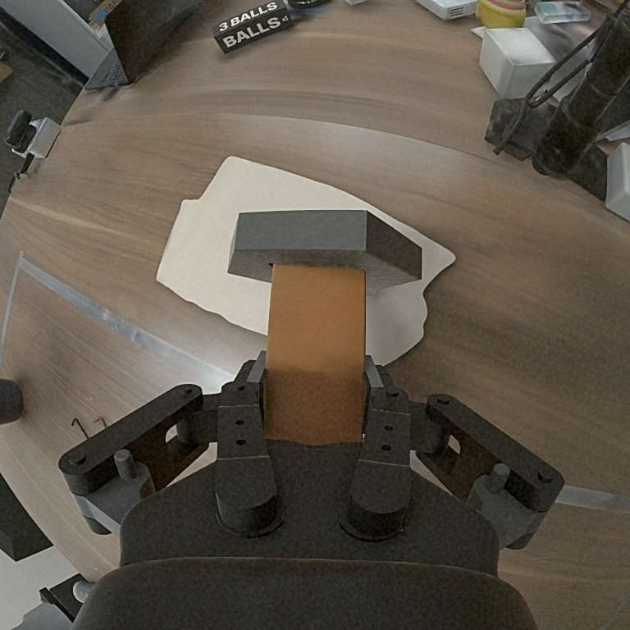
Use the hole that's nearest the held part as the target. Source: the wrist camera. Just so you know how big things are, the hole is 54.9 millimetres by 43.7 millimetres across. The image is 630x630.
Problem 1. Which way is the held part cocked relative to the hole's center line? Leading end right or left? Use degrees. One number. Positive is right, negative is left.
0
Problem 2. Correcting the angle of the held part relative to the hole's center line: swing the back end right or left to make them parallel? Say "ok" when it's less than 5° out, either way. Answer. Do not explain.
ok
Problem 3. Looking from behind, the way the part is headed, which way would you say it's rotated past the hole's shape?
Clockwise.
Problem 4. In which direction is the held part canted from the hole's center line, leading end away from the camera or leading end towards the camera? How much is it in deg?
Away, 9°
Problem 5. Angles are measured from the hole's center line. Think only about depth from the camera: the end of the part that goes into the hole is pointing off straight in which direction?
Away from the camera
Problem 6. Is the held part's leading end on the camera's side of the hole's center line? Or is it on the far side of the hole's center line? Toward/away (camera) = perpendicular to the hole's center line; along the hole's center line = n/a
Camera's side
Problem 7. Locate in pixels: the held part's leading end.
[318, 283]
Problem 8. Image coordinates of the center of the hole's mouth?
[318, 275]
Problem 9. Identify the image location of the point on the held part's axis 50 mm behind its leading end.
[311, 380]
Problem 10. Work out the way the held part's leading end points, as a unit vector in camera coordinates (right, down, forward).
[0.07, -0.97, 0.24]
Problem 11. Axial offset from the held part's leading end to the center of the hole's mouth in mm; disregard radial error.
7.9 mm
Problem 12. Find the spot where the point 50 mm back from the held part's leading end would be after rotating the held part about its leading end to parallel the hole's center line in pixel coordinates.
[311, 380]
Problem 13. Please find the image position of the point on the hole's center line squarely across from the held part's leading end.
[317, 289]
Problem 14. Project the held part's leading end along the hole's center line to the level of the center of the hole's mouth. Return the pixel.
[319, 269]
